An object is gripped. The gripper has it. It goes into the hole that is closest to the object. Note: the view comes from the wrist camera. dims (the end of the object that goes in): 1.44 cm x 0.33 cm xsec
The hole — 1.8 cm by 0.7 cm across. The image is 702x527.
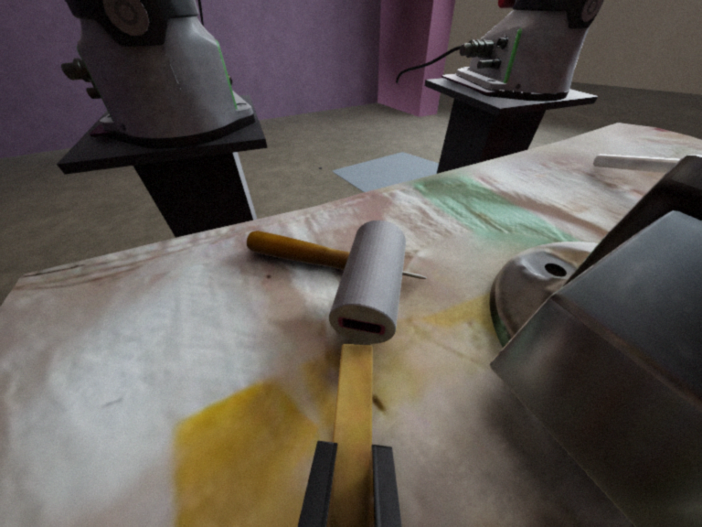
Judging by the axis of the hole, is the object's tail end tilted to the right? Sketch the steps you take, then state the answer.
Leading end at (357, 345)
50 mm back along its center line: (349, 495)
If it were straight, that would be at (324, 490)
The difference has a component of 25.8 px to the right
At about 3.17 px/mm, that's 25.8 / 3.17 = 8.1 mm
Its tail end leans asin(8.1 / 50) = 9° that way, so its leading end points to the left
Answer: Yes

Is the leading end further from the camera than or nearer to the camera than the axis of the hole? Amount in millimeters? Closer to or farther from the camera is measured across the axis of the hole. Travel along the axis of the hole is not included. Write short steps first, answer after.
Leading end at (357, 345), hole at (361, 326)
Gap along the axis ≈ 8.6 mm
Pushed straight in, it lands at (361, 328)
Its miss has a component of 2.2 px further from the camera
Scale that way ≈ 1.16 px/mm
Offset = 2.2 / 1.16 = 1.9 mm
Answer: Further, 1.9 mm

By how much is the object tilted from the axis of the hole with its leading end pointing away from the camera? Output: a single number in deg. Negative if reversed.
-8

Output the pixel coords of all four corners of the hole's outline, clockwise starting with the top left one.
(341, 318), (381, 325), (380, 333), (342, 326)

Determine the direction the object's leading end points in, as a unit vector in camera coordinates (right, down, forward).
[0.07, -0.80, 0.59]

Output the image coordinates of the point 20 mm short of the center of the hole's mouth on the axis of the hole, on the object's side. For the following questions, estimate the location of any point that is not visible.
(351, 368)

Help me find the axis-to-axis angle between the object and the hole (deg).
12°
